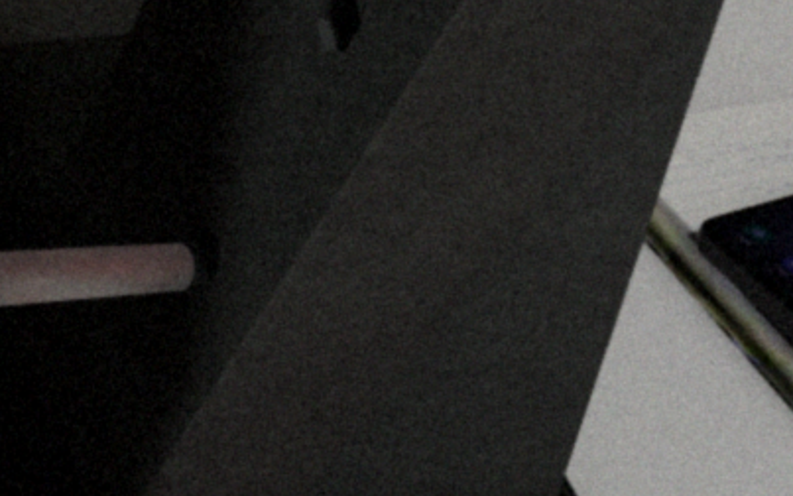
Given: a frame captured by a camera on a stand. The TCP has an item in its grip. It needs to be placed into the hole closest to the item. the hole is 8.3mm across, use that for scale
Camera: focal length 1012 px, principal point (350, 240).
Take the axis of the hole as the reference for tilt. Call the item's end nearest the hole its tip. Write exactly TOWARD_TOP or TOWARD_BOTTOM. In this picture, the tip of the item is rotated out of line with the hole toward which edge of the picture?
TOWARD_TOP
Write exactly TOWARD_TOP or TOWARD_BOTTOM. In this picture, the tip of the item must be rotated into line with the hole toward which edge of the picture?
TOWARD_BOTTOM
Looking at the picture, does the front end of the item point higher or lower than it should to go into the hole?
higher
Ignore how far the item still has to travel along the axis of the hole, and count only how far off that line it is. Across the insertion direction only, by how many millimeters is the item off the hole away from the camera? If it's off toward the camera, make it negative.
+1.5 mm
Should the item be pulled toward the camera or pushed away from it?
pulled
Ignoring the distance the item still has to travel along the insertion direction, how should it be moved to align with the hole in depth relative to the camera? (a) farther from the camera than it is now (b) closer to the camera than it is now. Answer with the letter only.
b
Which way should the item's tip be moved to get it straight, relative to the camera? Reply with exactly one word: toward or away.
away
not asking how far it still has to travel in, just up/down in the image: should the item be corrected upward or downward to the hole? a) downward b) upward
b
